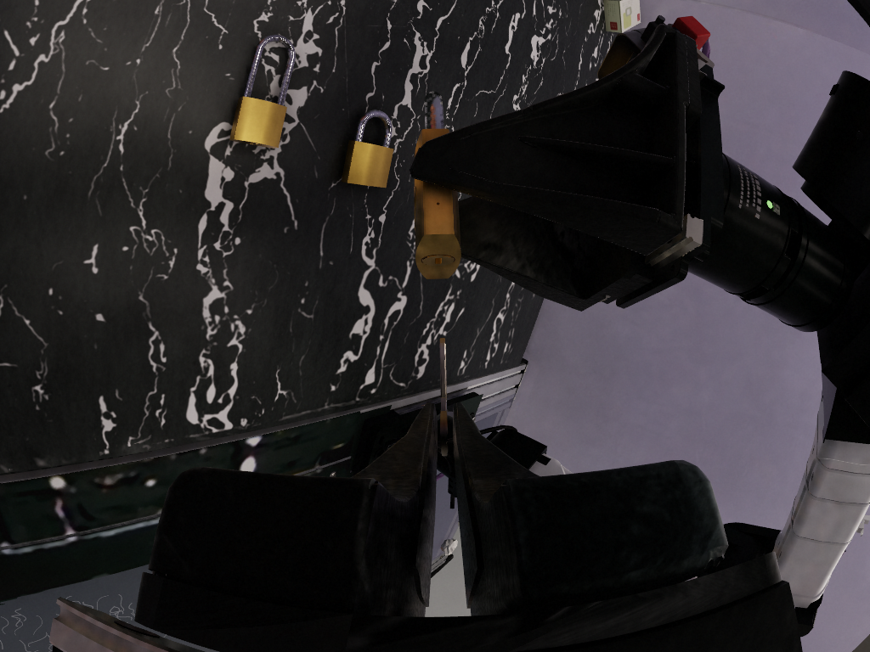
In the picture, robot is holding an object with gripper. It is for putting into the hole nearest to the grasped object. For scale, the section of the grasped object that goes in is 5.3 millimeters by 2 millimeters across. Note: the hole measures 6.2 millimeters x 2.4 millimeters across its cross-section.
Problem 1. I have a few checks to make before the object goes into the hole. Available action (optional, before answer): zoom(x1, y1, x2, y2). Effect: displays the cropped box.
zoom(340, 220, 550, 430)
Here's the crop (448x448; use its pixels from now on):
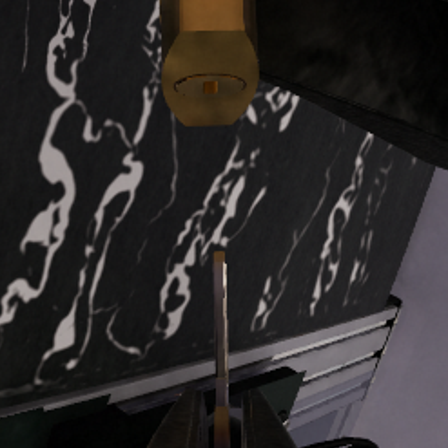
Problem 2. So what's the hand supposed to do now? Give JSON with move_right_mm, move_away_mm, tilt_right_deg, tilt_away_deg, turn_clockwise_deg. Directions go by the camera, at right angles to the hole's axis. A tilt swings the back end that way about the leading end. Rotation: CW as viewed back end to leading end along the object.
{"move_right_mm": -0.6, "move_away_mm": -6.7, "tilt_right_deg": 1, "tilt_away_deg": -5, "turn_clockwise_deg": 4}
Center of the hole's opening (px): (209, 87)
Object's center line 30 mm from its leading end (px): (222, 432)
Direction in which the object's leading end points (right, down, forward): [-0.02, -1.00, 0.07]
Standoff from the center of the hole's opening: 0.0261 m
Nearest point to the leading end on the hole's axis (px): (215, 246)
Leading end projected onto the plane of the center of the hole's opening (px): (214, 99)
